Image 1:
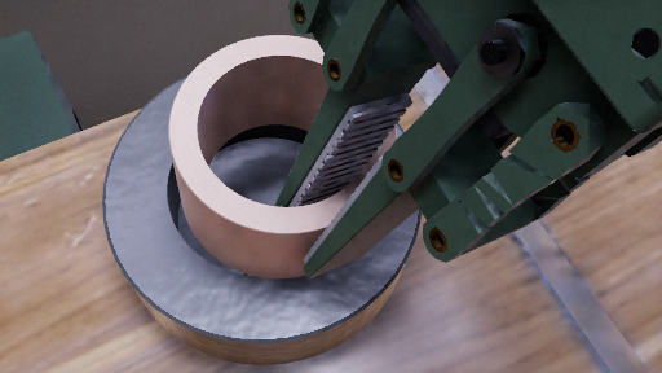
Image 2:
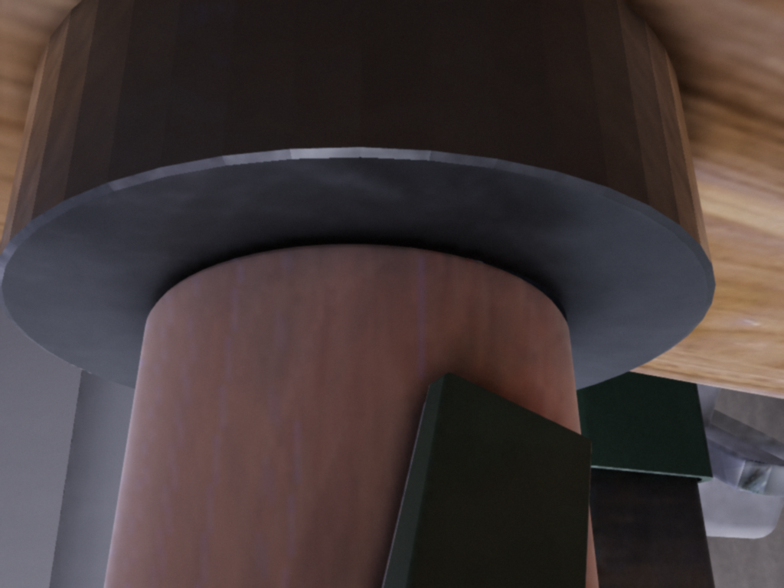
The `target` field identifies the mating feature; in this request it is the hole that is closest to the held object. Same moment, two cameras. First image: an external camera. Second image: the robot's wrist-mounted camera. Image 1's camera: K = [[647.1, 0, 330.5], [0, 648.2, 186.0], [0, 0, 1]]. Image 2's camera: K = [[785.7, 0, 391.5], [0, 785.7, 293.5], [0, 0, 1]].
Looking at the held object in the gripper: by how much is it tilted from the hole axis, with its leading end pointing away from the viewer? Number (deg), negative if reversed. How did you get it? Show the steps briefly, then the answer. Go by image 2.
If it were straight, the held object would be seen about 71° from end-on
It's seen about 67° from end-on
Its back end leans 71 - 67 = 4° toward the viewer, so its leading end points away from the viewer
So: 4
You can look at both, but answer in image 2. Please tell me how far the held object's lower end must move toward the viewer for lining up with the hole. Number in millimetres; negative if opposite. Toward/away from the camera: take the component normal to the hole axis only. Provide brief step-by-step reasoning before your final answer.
Image 2: leading end at (359, 349), hole at (360, 337)
Image 1: leading end at (278, 187), hole at (265, 184)
Let g be the gap along the axis, d the offset away from image 2's camera, and s the offset to the right in image 2
s ≈ -0.3 mm
In image 2 it looks 2.2 mm out along the axis: 0.94 g + 0.34 d = 2.2
In image 1 it looks 5.2 mm across the axis (right is positive): -0.73 d - 0.68 s = 5.2
Solving: g = 4.8 mm, d = -6.8 mm
So: -6.8
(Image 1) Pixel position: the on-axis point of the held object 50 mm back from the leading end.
(285, 127)
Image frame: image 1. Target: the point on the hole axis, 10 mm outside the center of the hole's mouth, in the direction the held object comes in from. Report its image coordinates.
(264, 172)
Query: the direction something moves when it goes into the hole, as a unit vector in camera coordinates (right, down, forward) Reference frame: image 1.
[-0.05, 0.45, 0.89]
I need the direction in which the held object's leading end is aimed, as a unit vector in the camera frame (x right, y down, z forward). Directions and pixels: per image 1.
[-0.12, 0.42, 0.90]
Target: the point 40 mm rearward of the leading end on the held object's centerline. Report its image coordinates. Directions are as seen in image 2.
(355, 567)
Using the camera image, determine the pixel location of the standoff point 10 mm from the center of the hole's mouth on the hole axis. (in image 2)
(360, 385)
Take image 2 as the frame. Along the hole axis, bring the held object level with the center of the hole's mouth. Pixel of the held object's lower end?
(359, 325)
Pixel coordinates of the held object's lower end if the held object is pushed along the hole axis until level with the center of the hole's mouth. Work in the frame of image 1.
(278, 192)
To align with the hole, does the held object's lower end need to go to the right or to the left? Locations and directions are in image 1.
left
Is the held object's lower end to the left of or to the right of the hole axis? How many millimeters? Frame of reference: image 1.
right, 5.3 mm
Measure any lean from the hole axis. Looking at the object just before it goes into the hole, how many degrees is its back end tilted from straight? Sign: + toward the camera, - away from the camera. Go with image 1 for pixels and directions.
+2°
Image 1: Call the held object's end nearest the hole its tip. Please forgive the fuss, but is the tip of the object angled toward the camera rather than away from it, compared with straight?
No
